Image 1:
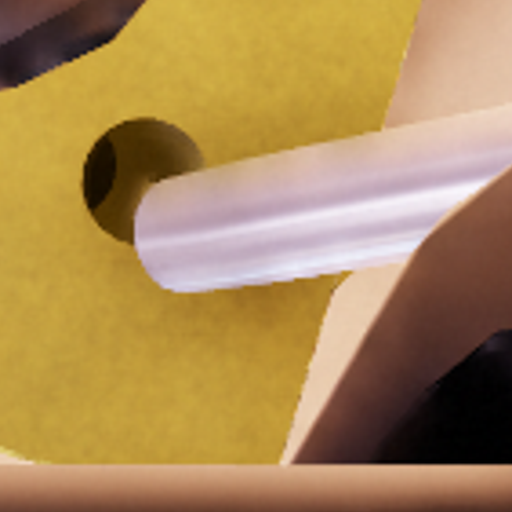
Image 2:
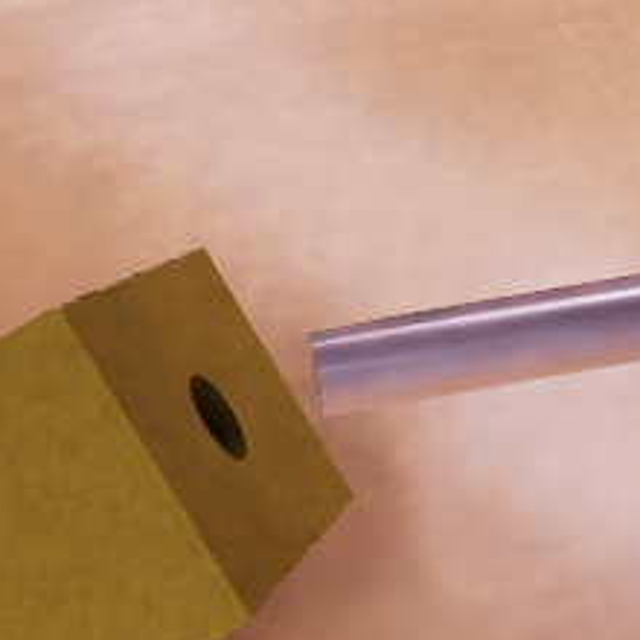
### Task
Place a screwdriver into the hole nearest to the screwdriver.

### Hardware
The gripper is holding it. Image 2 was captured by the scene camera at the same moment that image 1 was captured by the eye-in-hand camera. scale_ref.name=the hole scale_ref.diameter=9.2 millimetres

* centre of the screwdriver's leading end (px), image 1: [179, 234]
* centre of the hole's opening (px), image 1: [145, 181]
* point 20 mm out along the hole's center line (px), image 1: [210, 195]
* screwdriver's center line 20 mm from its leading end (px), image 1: [376, 198]
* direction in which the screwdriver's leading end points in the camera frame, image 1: [-0.61, 0.23, 0.76]
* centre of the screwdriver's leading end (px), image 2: [315, 374]
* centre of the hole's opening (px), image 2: [218, 417]
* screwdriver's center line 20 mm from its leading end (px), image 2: [526, 337]
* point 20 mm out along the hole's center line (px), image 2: [397, 314]
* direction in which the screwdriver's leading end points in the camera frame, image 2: [-0.97, 0.18, -0.16]
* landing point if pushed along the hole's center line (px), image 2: [215, 431]
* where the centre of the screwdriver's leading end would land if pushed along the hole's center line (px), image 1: [144, 225]
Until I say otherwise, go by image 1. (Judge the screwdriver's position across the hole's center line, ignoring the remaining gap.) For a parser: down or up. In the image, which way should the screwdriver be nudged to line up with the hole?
up
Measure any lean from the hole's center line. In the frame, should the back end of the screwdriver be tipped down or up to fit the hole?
down
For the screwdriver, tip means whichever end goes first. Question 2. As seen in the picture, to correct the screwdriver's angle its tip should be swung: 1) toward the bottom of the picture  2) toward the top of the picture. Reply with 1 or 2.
2
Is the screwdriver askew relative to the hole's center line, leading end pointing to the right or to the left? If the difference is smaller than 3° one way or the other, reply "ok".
left
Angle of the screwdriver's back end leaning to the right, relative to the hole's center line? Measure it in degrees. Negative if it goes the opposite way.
24.9
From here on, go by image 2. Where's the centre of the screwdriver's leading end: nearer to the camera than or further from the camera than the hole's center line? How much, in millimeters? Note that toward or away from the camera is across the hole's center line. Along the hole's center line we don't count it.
nearer, 3 mm
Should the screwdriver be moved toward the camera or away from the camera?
away from the camera
